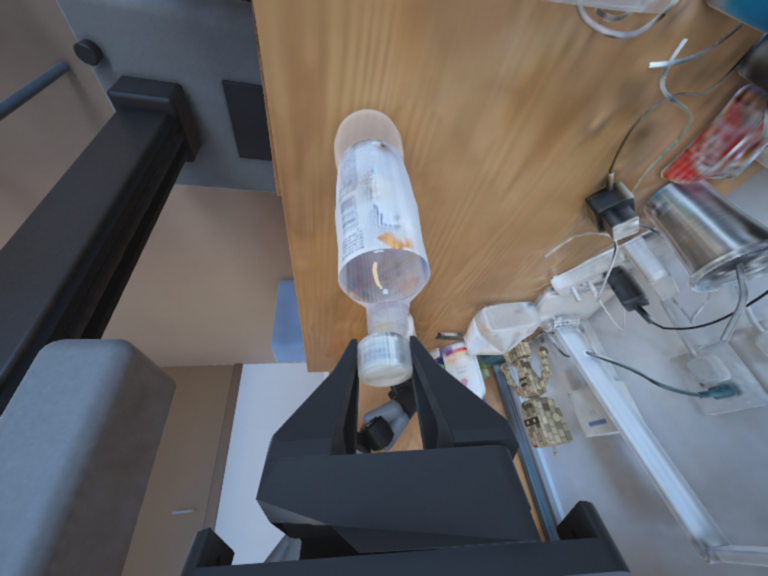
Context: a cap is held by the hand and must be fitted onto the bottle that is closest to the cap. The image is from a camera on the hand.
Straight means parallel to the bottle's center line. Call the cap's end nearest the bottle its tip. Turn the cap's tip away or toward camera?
toward

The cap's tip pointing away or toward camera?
away

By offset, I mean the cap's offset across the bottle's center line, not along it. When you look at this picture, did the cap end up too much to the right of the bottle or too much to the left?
left

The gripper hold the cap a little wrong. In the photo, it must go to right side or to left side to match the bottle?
Right side

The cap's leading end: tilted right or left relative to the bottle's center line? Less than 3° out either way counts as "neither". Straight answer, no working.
neither

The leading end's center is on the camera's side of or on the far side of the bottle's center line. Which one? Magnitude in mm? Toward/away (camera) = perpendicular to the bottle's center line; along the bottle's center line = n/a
Far side, 0.5 mm
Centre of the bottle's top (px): (389, 332)
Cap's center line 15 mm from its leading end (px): (385, 368)
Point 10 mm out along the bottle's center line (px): (391, 348)
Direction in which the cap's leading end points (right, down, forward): [-0.09, -0.75, 0.66]
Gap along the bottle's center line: 6.6 mm
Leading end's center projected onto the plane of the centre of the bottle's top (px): (381, 333)
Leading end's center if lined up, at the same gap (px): (390, 342)
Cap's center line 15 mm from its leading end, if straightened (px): (385, 370)
